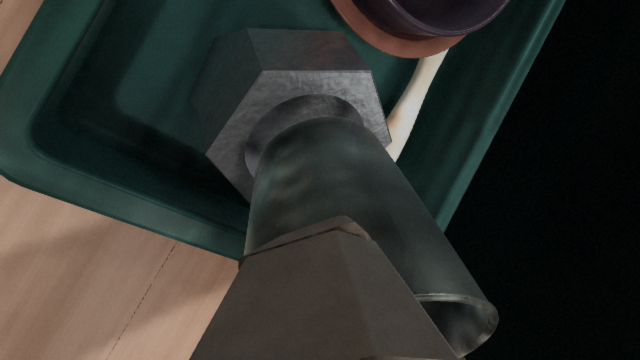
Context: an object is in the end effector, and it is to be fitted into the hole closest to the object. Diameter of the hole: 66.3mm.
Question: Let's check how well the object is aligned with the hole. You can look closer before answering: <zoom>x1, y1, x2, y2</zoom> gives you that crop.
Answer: <zoom>140, 0, 430, 290</zoom>
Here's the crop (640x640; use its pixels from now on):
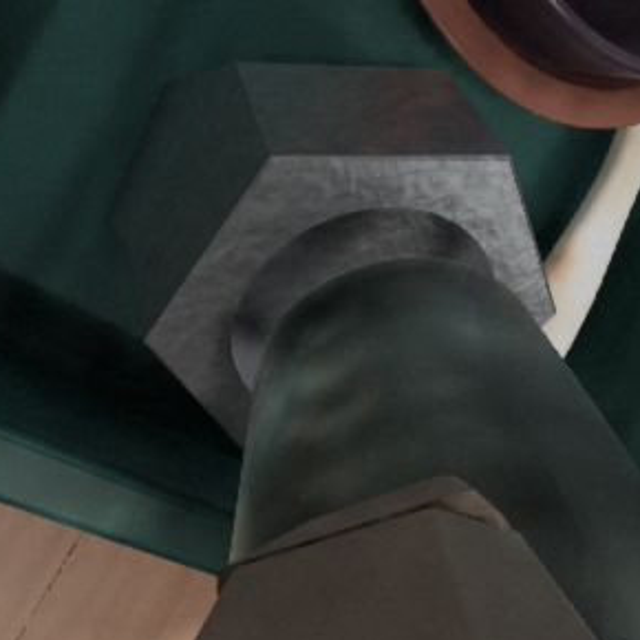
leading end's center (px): (395, 364)
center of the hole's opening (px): (367, 327)
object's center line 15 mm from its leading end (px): (409, 421)
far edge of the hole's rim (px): (403, 409)
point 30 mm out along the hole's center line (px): (405, 416)
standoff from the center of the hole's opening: 32 mm
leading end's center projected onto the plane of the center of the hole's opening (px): (353, 267)

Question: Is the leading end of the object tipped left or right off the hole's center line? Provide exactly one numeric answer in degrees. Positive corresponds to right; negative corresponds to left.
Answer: 7

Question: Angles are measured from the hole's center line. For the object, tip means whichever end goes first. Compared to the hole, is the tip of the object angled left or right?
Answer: Right.

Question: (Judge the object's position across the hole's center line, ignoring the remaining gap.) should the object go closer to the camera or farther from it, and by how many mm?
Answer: farther from the camera, 19 mm

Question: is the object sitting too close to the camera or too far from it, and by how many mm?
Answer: too close to the camera, 19 mm
